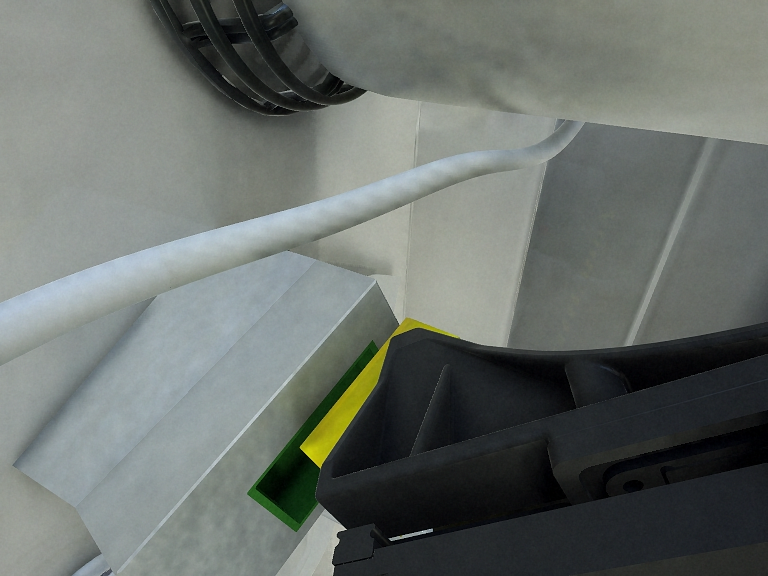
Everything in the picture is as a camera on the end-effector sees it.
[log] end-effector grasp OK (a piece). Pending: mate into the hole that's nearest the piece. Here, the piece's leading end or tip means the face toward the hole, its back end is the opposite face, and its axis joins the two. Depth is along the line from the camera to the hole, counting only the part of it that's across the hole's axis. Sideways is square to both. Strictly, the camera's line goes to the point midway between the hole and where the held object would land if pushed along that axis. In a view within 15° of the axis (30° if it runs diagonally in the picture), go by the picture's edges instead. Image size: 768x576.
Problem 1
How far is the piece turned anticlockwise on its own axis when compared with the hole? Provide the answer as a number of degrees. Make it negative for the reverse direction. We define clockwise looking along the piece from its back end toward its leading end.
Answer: +2
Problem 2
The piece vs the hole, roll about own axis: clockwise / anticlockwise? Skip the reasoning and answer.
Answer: Anticlockwise
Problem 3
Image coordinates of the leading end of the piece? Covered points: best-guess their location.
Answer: [377, 403]
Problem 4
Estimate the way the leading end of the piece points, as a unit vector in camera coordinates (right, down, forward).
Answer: [-0.56, -0.11, 0.82]
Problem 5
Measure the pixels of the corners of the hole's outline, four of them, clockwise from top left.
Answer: [369, 347], [398, 394], [299, 524], [253, 487]
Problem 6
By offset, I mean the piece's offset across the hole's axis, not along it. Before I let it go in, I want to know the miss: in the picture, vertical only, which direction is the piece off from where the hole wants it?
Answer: Up
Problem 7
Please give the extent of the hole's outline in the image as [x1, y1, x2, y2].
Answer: [253, 347, 398, 524]
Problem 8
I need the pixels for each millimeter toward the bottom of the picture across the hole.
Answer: 2.7
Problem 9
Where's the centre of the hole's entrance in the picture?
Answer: [335, 435]
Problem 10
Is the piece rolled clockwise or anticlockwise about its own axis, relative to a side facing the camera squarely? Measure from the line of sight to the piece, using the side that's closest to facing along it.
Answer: Clockwise
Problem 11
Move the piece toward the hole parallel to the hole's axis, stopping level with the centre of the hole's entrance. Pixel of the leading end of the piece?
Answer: [355, 390]
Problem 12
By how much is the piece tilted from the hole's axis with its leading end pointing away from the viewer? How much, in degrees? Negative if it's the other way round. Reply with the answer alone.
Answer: +15
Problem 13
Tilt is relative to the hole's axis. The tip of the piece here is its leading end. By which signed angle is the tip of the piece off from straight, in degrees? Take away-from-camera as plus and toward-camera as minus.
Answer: +15°
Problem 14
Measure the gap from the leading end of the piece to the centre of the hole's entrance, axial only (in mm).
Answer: 12 mm
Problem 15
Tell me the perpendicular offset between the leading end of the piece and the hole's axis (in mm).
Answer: 19 mm
